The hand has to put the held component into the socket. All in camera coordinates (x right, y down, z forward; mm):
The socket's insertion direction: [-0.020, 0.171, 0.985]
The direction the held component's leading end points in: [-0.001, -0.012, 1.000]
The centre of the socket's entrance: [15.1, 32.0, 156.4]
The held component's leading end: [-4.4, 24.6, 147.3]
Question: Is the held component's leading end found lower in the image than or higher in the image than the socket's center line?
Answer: higher
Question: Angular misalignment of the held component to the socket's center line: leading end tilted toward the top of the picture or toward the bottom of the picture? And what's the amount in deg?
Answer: 10.6° up
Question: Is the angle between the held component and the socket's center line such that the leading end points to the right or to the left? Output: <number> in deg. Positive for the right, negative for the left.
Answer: 1.1
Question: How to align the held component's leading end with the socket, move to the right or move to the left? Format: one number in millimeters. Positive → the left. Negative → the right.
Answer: -20
